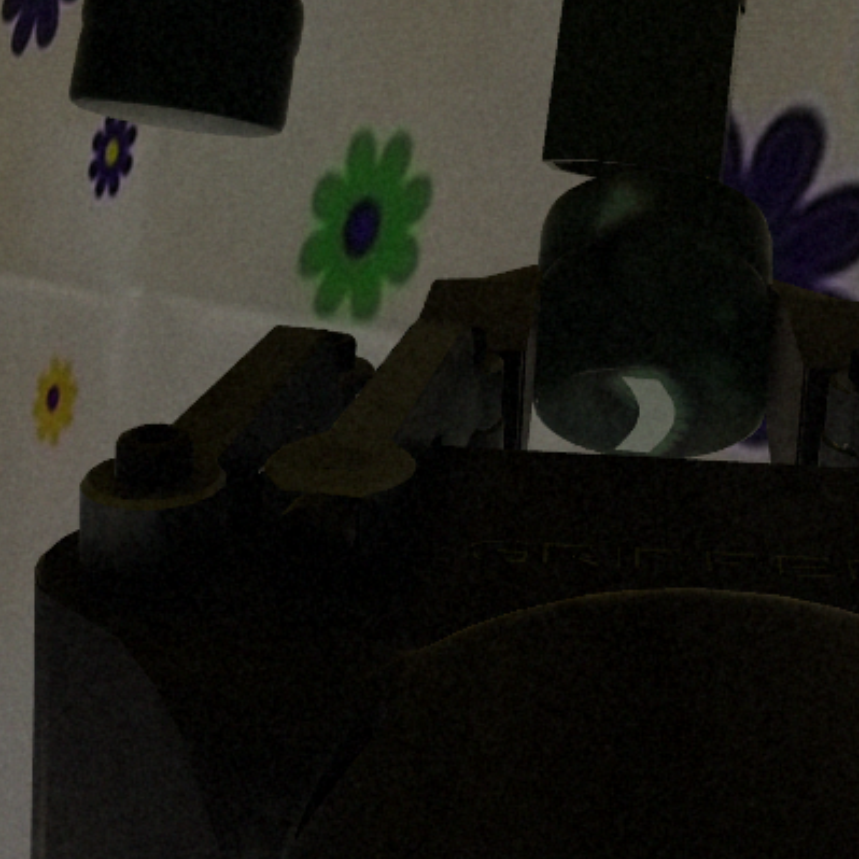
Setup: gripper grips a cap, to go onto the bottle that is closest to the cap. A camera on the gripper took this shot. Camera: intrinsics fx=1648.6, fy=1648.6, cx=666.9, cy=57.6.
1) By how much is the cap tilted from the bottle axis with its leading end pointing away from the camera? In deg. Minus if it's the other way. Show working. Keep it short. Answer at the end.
If it were straight, the cap would be seen about 85° from end-on
It's seen about 59° from end-on
Its rear end leans 85 - 59 = 26° toward the camera, so its leading end points away from the camera
Answer: 26
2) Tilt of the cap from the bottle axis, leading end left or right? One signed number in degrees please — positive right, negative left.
-4
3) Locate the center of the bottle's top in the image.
[633, 174]
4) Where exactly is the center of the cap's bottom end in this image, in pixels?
[656, 224]
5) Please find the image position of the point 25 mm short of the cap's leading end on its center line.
[650, 390]
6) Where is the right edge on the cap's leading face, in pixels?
[768, 231]
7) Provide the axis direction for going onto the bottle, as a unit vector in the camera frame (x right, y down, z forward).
[0.12, -0.98, 0.18]
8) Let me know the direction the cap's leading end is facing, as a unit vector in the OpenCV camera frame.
[0.03, -0.80, 0.60]
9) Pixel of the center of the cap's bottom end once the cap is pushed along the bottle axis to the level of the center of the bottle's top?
[662, 177]
